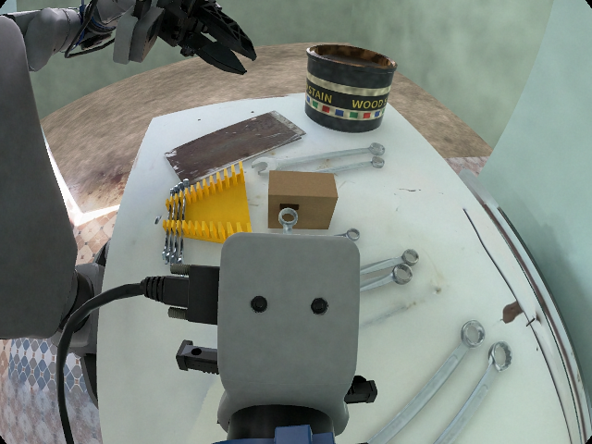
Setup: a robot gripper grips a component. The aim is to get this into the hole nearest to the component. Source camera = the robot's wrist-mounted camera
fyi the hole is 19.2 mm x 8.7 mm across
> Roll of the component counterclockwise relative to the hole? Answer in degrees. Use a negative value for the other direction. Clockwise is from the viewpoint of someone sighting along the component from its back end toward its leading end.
-1
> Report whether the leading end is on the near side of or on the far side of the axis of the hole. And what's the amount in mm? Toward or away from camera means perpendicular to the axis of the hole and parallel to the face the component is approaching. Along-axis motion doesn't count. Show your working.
Leading end at [288, 209], hole at [289, 206]
Gap along the axis ≈ 3.1 mm
Pushed straight in, it lands at [288, 207]
Its miss has a component of 0.1 px to the far side
Scale that way ≈ 0.69 px/mm
Offset = 0.1 / 0.69 = 0.1 mm
Answer: Far side, 0.1 mm
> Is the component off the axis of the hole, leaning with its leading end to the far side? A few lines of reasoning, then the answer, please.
If it were straight, the component would be seen about 49° from end-on
It's seen about 57° from end-on
Its back end leans 57 - 49 = 8° to the far side, so its leading end points to the near side
Answer: No
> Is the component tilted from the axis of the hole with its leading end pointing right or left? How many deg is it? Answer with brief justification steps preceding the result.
Leading end at [288, 209]
20 mm back along its center line: [287, 227]
If it were straight, that would be at [288, 226]
The difference has a component of 1.4 px left
At about 1.1 px/mm, that's 1.4 / 1.1 = 1.3 mm
Its back end leans asin(1.3 / 20) = 4° that way, so its leading end points right
Answer: Right, 4 deg
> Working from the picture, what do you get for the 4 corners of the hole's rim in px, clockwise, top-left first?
[279, 203], [299, 204], [298, 210], [279, 209]
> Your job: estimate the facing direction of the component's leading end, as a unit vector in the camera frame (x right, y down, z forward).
[0.03, -0.86, 0.51]
